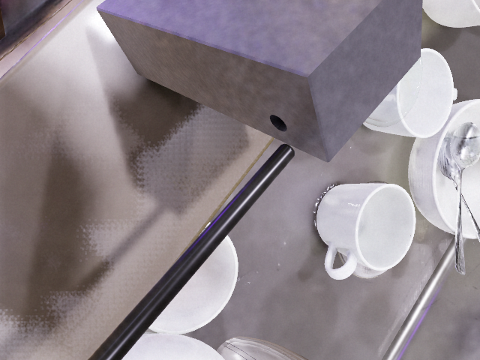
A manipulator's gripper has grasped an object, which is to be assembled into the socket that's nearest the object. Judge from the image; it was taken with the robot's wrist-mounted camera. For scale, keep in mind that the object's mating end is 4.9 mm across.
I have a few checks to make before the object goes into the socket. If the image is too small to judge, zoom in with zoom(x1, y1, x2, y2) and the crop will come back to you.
zoom(220, 100, 360, 240)
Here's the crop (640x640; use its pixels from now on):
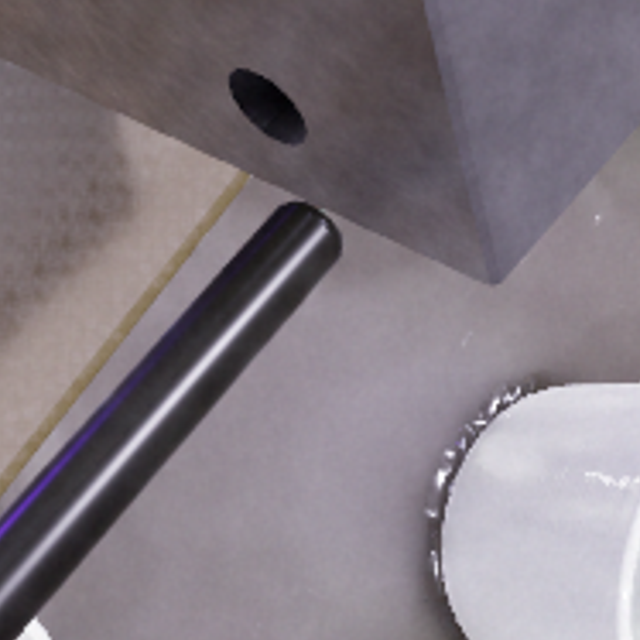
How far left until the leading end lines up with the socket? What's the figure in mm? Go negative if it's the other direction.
6.5
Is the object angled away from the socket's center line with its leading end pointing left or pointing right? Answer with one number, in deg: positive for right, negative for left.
-1
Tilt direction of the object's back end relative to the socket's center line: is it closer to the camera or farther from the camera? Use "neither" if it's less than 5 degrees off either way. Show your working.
Leading end at (318, 221)
20 mm back along its center line: (90, 483)
If it were straight, that would be at (84, 476)
The difference has a component of 1.2 px farther from the camera
At about 4.38 px/mm, that's 1.2 / 4.38 = 0.3 mm
Its back end leans asin(0.3 / 20) = 1° that way, so its leading end points closer to the camera
Answer: neither
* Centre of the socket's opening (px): (267, 107)
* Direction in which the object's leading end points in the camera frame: [0.64, -0.72, 0.26]
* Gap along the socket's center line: 2.9 mm
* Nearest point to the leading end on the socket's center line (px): (234, 141)
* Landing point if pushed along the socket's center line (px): (351, 186)
